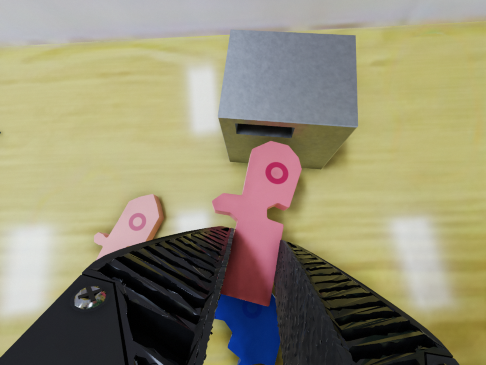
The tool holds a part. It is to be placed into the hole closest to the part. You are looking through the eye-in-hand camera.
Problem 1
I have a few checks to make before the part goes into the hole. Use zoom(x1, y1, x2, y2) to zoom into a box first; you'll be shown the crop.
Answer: zoom(170, 60, 420, 310)
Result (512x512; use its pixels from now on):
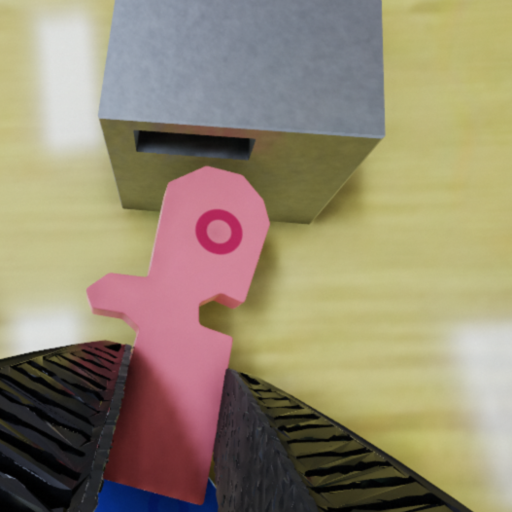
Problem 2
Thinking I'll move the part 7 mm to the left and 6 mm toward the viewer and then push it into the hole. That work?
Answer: No. Tilt the part's tail end 8.7° to the right and 3.9° away from the viewer, pivoting on its leading end. Roll it 8.2° anticlockwise, as seen from its tail end. Then make that move, and guide it straight in.
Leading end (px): [222, 177]
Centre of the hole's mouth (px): [193, 145]
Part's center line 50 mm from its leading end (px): [167, 402]
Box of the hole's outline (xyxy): [133, 129, 256, 160]
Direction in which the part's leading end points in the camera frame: [0.26, -0.91, 0.31]
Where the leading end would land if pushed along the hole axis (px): [223, 159]
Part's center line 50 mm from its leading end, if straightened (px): [205, 409]
